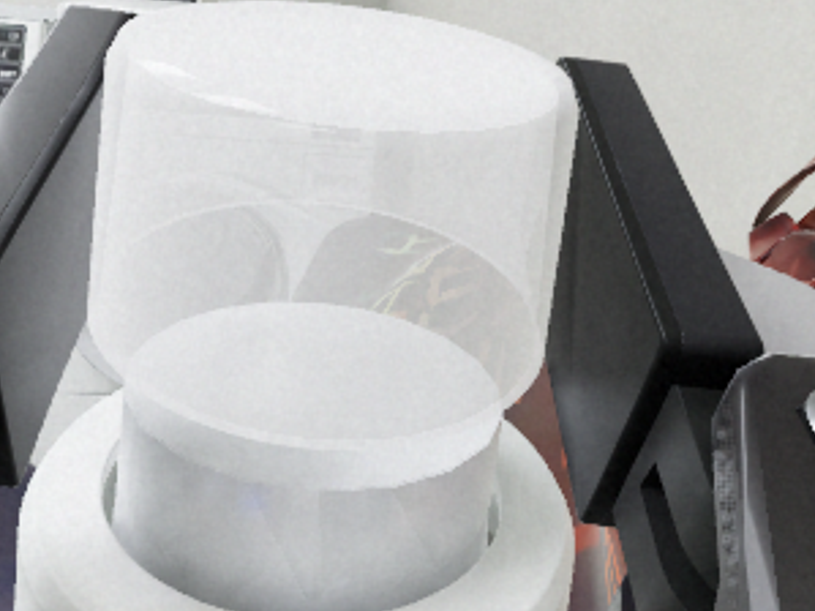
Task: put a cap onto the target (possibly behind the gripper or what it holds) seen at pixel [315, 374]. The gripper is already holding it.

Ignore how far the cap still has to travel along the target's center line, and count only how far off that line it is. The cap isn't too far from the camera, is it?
No, it isn't.
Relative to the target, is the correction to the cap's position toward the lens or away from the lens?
Away from the lens
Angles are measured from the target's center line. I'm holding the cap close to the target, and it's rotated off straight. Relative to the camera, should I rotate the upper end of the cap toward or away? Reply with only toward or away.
away
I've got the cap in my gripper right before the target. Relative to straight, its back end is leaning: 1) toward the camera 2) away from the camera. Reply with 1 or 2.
1
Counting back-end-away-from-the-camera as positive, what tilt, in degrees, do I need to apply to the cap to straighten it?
8 degrees
